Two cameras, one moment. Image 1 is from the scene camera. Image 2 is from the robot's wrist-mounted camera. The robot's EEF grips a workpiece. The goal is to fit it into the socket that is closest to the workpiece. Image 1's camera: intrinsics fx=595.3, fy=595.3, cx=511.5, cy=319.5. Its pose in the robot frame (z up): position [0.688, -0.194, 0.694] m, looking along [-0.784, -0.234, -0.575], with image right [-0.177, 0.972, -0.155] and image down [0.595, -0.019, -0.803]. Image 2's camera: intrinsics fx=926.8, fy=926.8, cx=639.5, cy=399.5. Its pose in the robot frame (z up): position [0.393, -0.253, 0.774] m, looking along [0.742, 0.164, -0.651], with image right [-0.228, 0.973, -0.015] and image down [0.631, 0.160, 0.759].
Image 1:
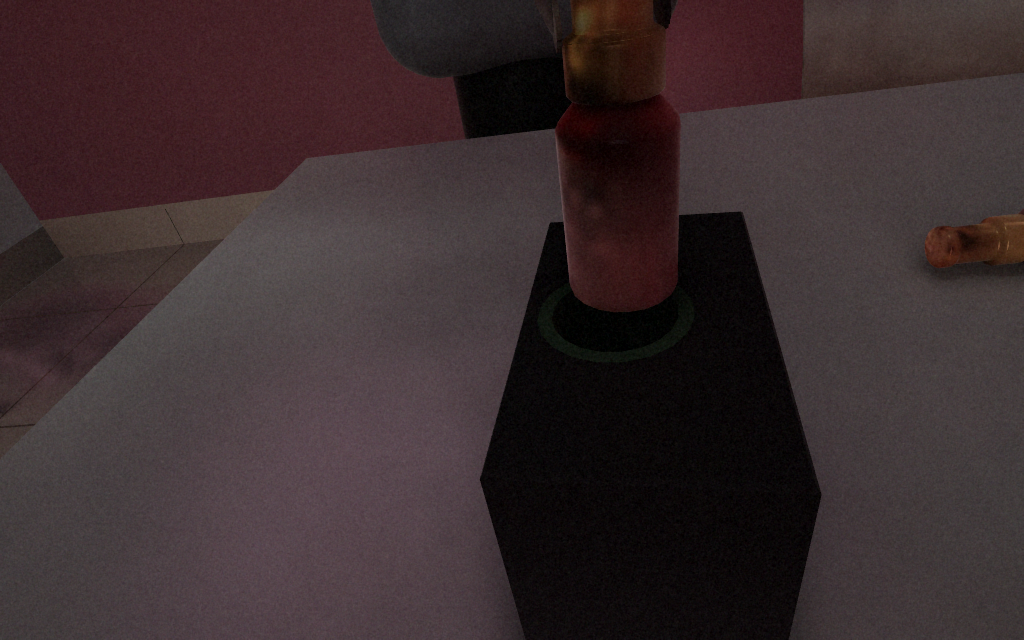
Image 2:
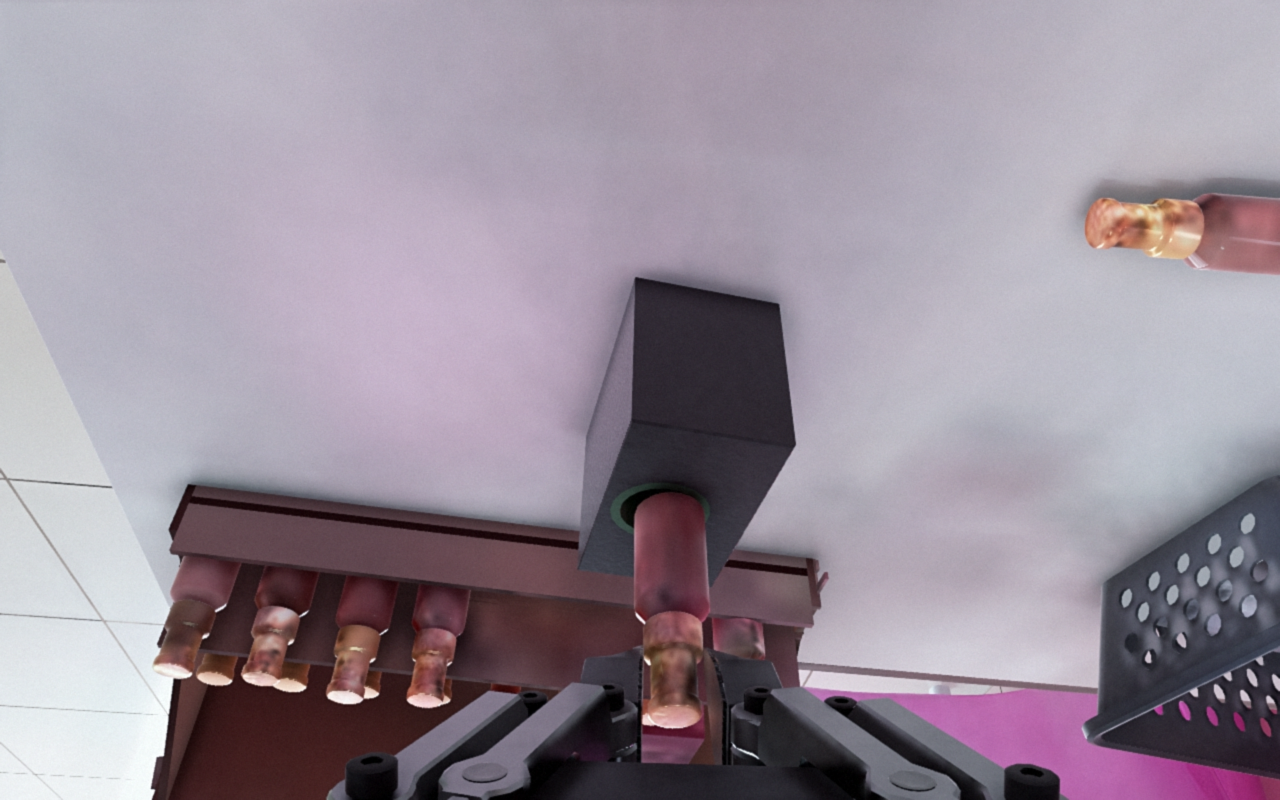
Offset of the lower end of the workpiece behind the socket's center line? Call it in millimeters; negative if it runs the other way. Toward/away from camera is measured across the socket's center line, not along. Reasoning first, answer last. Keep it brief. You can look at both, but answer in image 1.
Image 1: leading end at [623, 289], socket at [614, 312]
Image 2: leading end at [669, 509], socket at [660, 511]
Let g be the gap along the axis, d the offset away from image 1's camera, and s the offset to the right in image 1
s ≈ 1.9 mm
In image 1 it looks 4.0 mm out along the axis: 0.81 g + 0.58 d - 0.01 s = 4.0
In image 2 it looks -0.5 mm out along the axis: 0.83 g - 0.55 d + 0.1 s = -0.5
Solving: g = 2.0 mm, d = 4.2 mm
=> 4.2
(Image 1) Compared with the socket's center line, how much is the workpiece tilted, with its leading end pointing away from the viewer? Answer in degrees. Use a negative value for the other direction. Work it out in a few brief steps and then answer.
If it were straight, the workpiece would be seen about 56° from end-on
It's seen about 58° from end-on
Its back end leans 58 - 56 = 2° away from the viewer, so its leading end points toward the viewer
=> -2
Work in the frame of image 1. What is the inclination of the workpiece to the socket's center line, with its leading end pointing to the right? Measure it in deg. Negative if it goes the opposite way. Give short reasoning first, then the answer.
Leading end at [623, 289]
30 mm back along its center line: [617, 122]
If it were straight, that would be at [613, 124]
The difference has a component of 3.2 px to the right
At about 6.68 px/mm, that's 3.2 / 6.68 = 0.5 mm
Its back end leans asin(0.5 / 30) = 1° that way, so its leading end points to the left
=> -1
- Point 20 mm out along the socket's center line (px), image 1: [607, 209]
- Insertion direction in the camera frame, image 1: [0.15, 0.80, 0.58]
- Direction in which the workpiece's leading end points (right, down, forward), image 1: [0.14, 0.82, 0.55]
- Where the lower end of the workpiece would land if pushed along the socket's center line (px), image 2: [669, 504]
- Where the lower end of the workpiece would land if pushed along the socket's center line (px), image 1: [623, 297]
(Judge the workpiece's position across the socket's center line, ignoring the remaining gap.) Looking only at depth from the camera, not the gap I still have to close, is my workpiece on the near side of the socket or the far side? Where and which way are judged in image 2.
It's on the near side.
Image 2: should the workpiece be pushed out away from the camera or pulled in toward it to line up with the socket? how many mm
pushed out away from the camera, 3.8 mm
